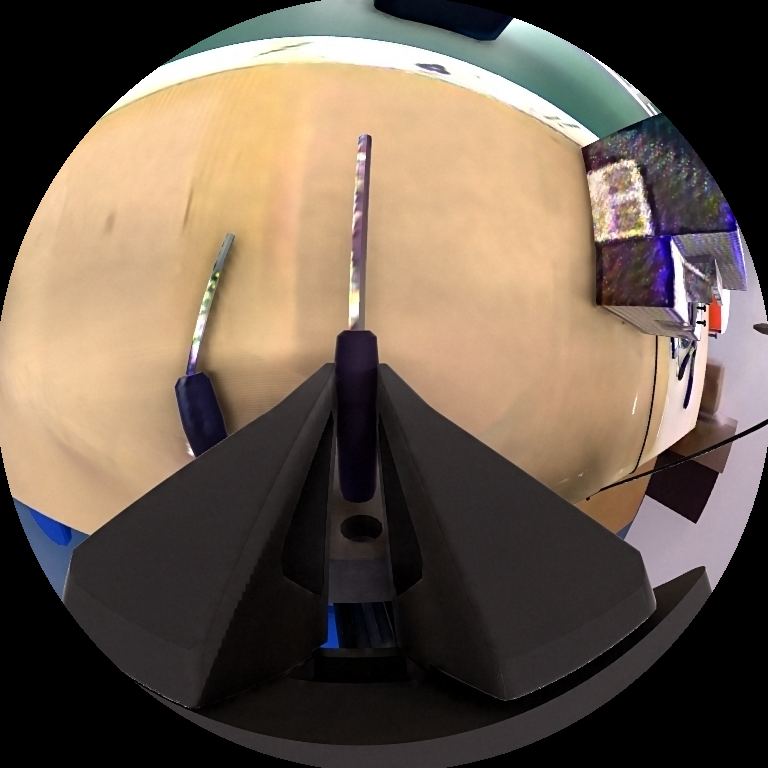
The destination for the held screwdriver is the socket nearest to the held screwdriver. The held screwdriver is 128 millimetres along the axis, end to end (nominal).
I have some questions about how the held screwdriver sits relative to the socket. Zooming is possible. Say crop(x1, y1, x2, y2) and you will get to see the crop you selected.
crop(270, 360, 480, 570)
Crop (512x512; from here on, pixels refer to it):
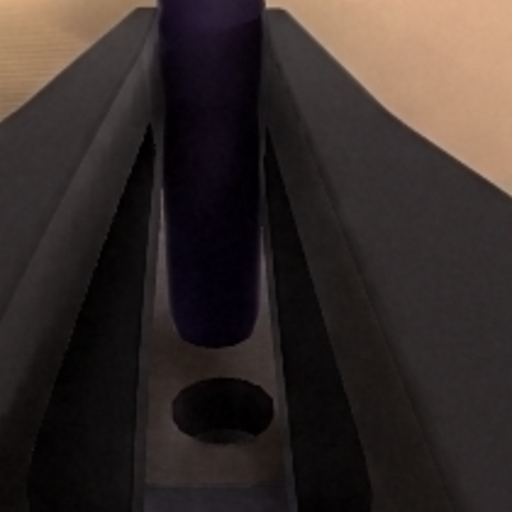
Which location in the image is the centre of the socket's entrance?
(222, 409)
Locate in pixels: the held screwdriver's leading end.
(215, 331)
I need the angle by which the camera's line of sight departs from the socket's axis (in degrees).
48
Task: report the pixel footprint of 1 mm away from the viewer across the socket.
4.4
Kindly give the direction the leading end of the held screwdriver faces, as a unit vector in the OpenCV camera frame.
[-0.02, 0.98, 0.18]
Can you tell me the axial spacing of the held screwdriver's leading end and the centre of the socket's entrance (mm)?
11.4
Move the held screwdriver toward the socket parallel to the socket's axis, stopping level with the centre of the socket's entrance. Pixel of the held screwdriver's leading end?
(217, 389)
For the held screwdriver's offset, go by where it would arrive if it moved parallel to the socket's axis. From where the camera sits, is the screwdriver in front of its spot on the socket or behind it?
behind
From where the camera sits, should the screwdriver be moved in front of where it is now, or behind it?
in front
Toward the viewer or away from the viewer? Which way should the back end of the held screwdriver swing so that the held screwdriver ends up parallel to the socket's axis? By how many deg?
1° toward
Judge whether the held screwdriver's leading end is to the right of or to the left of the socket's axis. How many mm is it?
0.6 mm left
